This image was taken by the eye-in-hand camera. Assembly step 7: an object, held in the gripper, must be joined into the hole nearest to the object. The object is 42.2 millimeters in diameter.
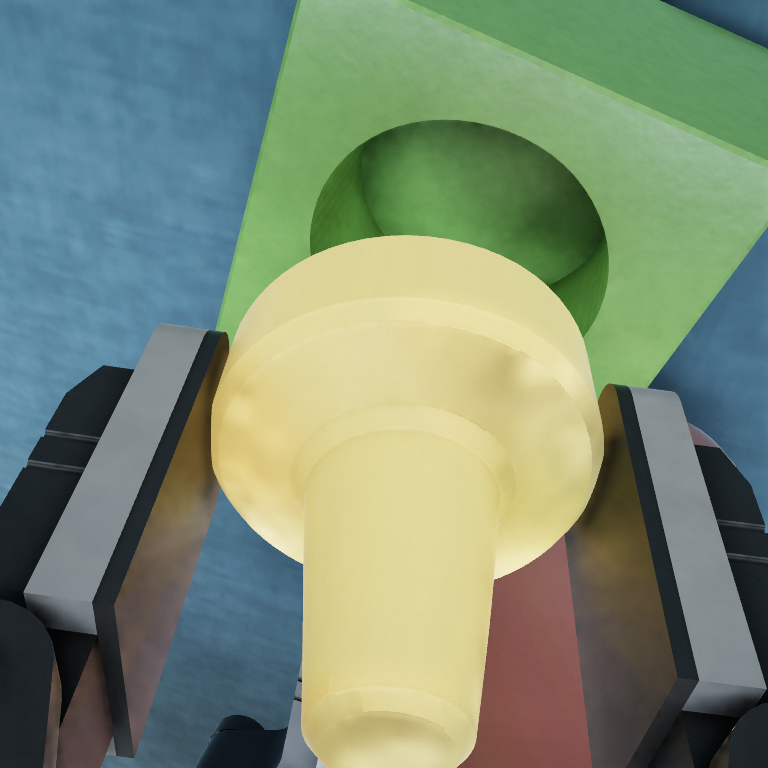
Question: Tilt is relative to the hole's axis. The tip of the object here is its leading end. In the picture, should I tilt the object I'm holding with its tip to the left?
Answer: No
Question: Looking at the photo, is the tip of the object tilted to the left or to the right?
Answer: To the left.
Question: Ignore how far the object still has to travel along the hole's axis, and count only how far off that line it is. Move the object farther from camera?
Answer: Yes
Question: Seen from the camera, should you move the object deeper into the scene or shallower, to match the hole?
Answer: Deeper
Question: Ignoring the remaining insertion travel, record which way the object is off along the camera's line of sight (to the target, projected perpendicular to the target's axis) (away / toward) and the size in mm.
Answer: Toward, 1.9 mm
